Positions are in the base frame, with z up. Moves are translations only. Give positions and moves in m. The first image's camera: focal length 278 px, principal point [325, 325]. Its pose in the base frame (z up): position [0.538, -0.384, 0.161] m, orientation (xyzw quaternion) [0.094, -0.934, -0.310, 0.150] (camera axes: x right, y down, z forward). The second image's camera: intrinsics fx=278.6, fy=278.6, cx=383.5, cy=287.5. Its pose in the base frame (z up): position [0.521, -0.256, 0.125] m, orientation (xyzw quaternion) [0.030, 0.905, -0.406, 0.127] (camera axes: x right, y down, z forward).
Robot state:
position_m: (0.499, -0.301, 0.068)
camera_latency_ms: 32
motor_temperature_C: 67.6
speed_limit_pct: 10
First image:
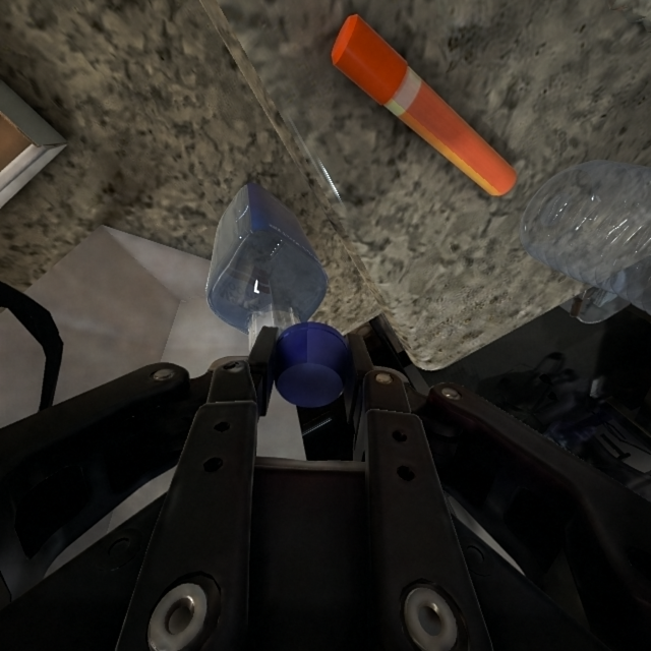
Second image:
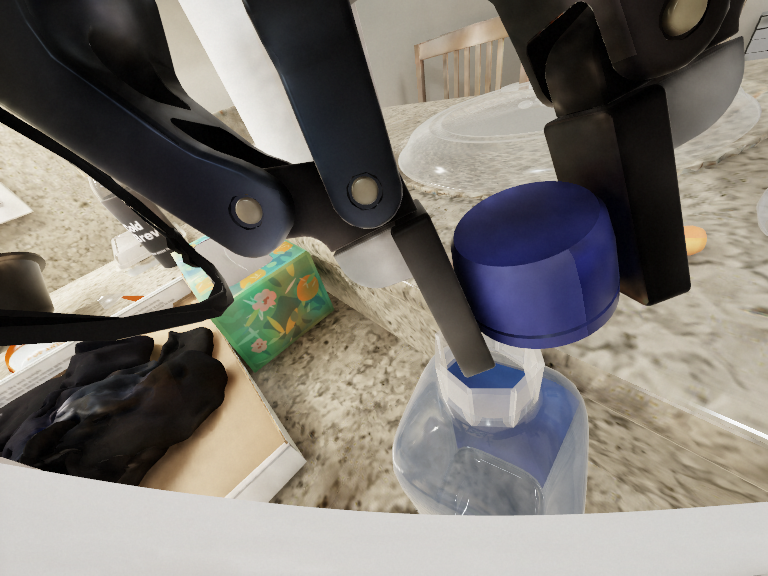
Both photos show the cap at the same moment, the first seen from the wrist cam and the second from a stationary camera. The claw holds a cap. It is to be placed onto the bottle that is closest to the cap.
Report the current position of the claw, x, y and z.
(0.499, -0.301, 0.068)
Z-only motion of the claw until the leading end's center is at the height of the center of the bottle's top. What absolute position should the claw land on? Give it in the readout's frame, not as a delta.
(0.499, -0.301, 0.059)
